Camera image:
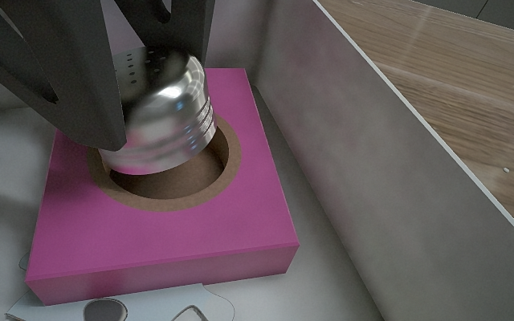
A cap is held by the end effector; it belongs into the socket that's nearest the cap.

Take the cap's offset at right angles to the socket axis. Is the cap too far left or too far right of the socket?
left

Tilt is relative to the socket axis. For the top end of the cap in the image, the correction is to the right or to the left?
right

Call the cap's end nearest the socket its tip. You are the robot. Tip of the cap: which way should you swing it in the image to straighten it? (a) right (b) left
b

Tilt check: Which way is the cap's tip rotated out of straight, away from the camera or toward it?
The tip is rotated 10° toward the camera.

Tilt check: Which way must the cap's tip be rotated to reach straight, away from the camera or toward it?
The tip must be rotated 10° away from the camera.
